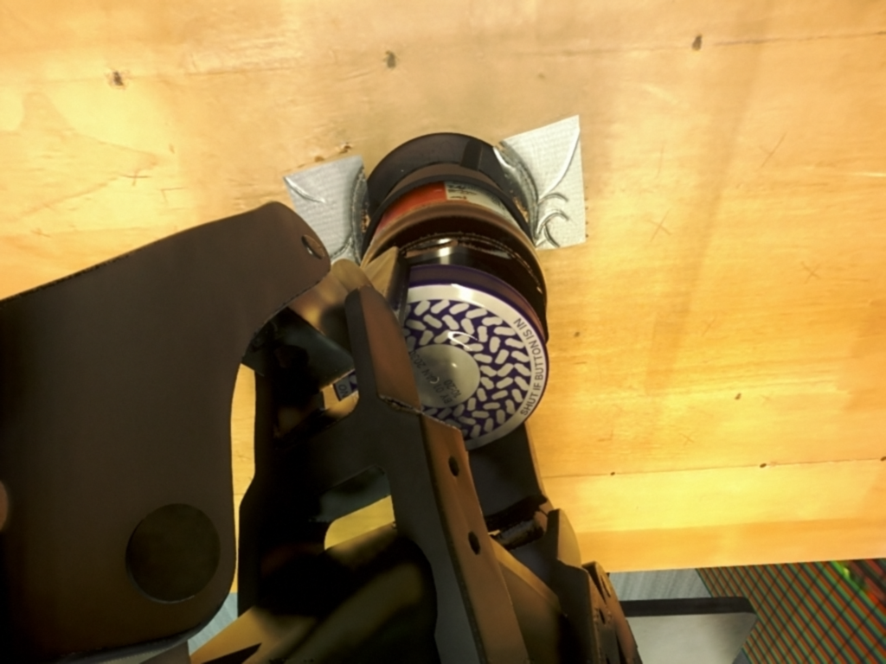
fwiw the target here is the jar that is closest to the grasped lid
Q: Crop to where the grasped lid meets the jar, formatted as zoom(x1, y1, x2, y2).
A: zoom(240, 150, 640, 550)
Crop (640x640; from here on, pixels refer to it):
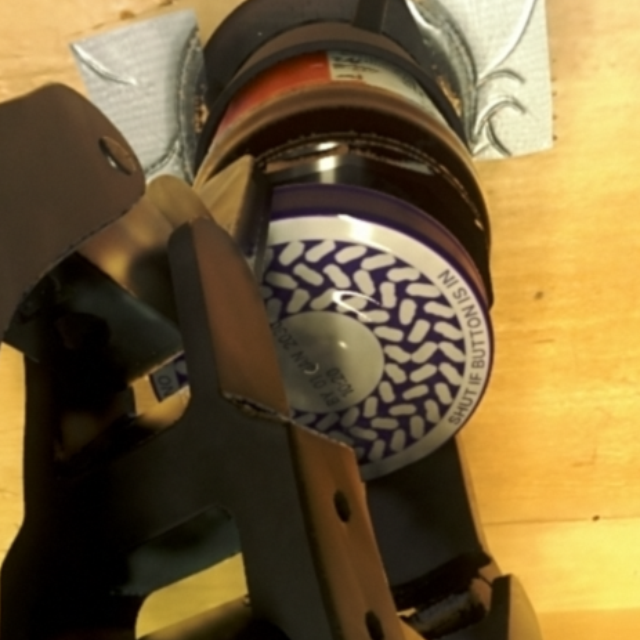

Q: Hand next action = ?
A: Tilt the grasped lid's rear end 4° closer to the camera, pivoting on its leading end. Shift the grasped lid 5 mm right and 6 mm closer to the camera. Then push it straight on.

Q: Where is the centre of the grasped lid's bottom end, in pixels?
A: (319,338)

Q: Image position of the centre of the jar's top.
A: (344,300)

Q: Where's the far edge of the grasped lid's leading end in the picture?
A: (329,457)

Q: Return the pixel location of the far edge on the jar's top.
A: (350,419)

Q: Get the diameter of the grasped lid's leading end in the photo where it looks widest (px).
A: 338 px

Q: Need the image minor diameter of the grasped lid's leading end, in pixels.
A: 274 px

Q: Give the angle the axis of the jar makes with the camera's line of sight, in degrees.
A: 29°

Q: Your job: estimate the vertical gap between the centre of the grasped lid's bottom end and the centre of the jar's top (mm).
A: 3 mm

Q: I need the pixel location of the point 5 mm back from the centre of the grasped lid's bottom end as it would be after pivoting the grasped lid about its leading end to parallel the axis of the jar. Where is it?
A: (320,352)

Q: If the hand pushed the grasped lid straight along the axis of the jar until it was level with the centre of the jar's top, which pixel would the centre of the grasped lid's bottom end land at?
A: (319,328)
